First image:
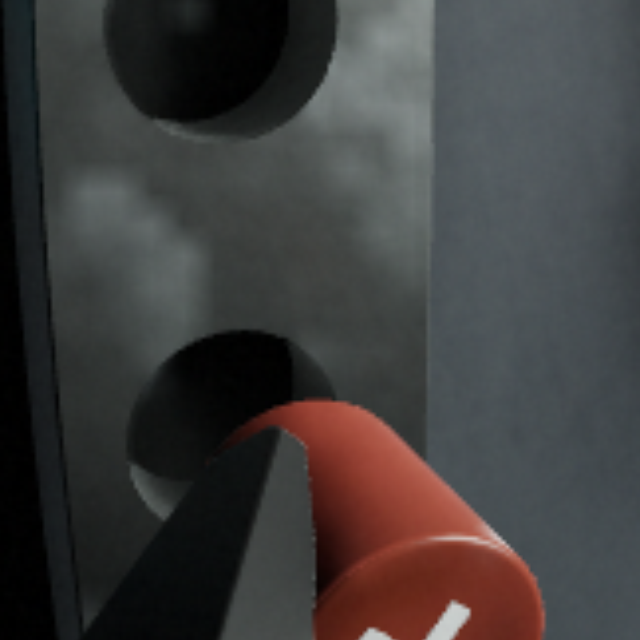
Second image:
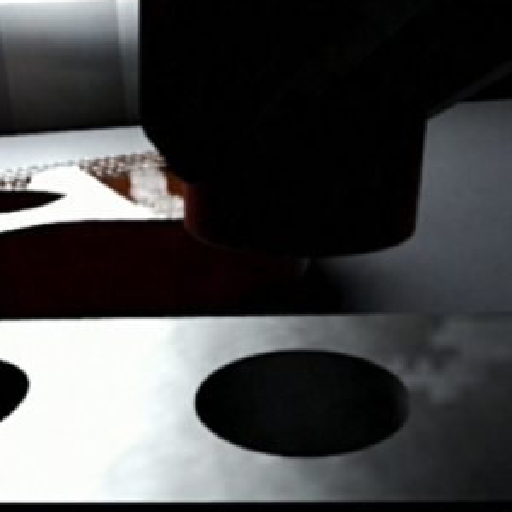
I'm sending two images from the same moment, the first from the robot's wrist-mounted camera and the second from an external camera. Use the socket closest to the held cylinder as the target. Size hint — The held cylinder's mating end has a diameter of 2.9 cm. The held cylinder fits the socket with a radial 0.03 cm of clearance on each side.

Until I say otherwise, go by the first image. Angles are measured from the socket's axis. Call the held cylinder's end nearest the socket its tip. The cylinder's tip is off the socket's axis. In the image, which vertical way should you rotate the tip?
Down
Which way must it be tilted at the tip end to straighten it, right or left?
right
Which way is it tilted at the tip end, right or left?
left
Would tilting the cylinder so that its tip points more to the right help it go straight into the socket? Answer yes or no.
yes
